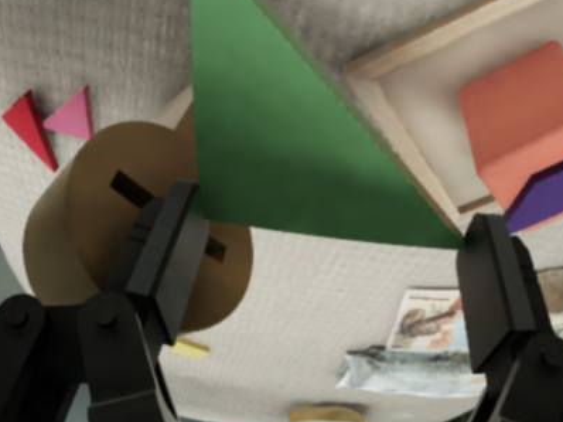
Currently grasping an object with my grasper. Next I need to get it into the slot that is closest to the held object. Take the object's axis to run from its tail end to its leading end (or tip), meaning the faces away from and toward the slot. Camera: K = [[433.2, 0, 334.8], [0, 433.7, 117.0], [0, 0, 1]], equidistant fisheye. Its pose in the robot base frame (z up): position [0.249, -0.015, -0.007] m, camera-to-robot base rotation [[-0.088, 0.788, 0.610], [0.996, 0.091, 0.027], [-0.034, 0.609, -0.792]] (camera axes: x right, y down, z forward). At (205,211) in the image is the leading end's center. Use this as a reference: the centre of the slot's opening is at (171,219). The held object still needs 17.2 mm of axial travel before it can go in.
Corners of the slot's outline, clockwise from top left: (118,169), (226,246), (222,264), (109,186)
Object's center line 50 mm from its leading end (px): (356,120)
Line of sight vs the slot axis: 40 degrees
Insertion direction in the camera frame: [-0.77, 0.49, 0.41]
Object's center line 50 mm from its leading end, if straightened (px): (351,122)
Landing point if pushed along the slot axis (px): (171,231)
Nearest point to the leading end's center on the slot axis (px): (204,198)
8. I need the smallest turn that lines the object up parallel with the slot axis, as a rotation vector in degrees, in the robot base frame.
[2, 2, 2]
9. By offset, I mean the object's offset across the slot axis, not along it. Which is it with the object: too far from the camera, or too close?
Too close to the camera, 3 mm.
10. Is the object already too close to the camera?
Yes
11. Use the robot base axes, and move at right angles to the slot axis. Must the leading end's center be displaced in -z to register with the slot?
Yes
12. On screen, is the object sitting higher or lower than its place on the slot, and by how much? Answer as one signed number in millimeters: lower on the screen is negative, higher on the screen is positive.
-3 mm
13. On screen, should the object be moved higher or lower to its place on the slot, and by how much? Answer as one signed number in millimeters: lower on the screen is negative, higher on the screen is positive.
+3 mm
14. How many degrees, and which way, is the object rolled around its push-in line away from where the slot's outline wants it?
4° clockwise.
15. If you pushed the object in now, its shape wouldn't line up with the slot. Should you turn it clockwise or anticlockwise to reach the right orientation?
Turn it anticlockwise.
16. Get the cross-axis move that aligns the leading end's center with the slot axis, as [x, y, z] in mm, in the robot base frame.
[-0.9, -0.9, -3.8]
